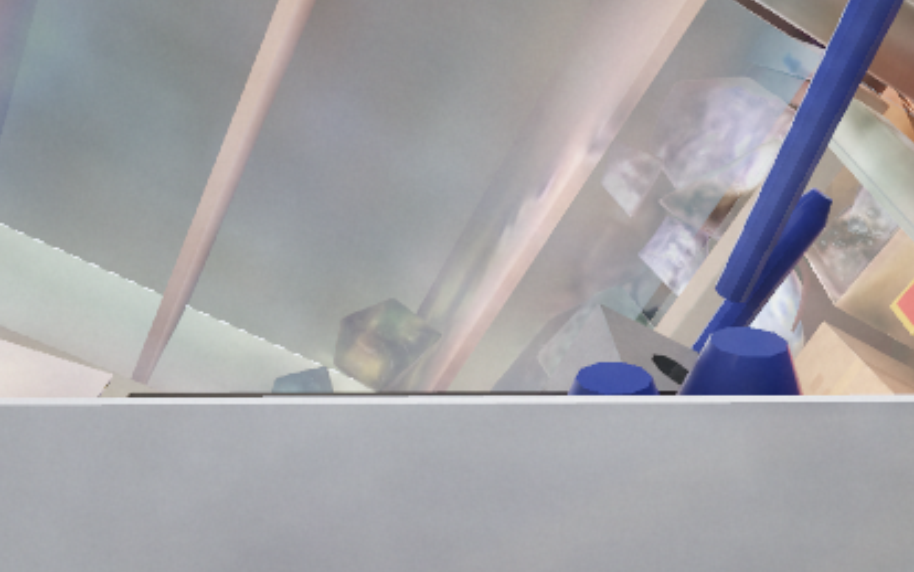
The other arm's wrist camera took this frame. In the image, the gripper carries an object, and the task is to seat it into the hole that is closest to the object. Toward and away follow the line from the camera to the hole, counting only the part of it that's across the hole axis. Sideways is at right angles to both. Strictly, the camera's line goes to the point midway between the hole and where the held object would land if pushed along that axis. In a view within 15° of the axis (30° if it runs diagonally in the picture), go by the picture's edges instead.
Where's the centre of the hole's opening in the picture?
[676, 372]
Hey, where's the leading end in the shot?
[730, 292]
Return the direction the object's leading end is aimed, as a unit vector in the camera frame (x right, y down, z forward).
[-0.25, 0.73, 0.64]
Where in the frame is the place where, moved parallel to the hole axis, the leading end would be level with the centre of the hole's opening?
[677, 367]
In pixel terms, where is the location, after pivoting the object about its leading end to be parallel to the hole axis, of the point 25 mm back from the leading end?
[797, 198]
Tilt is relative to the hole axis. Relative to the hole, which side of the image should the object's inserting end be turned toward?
Left
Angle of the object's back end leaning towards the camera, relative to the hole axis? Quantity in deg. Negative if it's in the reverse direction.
16
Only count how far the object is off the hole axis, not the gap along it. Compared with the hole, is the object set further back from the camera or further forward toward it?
Further back
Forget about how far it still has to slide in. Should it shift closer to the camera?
Yes
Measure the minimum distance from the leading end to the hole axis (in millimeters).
4
